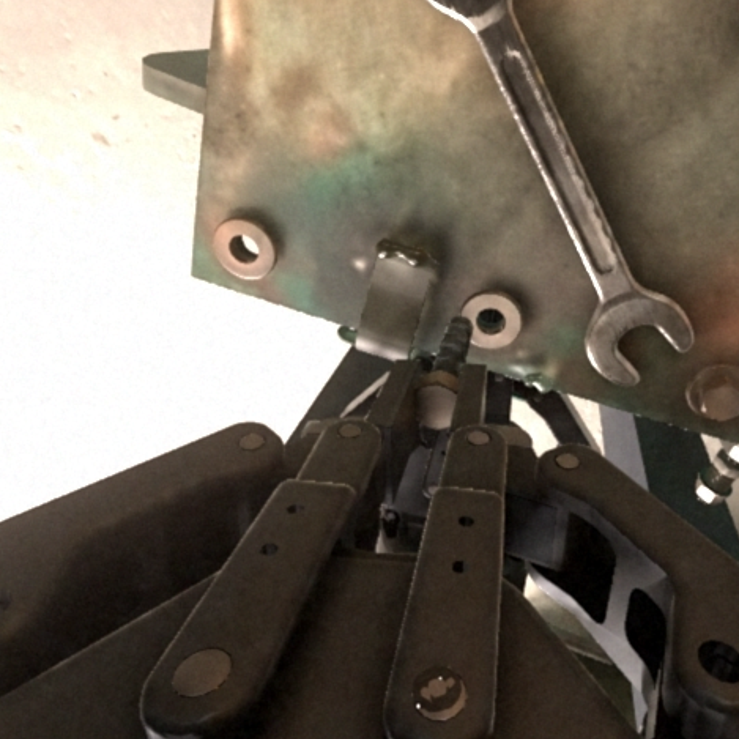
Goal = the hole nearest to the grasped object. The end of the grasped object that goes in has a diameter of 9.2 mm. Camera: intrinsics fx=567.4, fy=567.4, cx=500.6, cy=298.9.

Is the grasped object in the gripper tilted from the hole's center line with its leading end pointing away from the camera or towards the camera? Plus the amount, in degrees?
0.9° towards
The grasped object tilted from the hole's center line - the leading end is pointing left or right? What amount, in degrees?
1.0° left
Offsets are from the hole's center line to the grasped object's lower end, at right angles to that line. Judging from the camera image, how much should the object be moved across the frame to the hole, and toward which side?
9.8 mm toward the right
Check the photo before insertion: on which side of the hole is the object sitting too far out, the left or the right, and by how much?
The left, 9.8 mm
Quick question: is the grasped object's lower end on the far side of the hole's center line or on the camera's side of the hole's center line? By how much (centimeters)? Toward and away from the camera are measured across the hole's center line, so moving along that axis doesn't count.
0.18 cm to the camera's side
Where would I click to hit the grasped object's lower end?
(460, 326)
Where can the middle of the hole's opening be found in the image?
(490, 321)
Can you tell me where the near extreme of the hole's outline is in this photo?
(494, 308)
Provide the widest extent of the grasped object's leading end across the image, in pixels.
26
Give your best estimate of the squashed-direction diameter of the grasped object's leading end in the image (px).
23
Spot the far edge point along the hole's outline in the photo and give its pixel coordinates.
(486, 334)
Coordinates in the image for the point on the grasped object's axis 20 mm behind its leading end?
(451, 356)
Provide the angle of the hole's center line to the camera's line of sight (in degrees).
27.1
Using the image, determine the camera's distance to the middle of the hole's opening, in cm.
20.8 cm
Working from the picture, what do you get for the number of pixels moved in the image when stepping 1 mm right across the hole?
2.7
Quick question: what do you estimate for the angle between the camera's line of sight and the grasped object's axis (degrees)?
29.3
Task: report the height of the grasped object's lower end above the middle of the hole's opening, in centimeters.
1.32
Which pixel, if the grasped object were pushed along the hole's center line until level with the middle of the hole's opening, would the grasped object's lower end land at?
(466, 310)
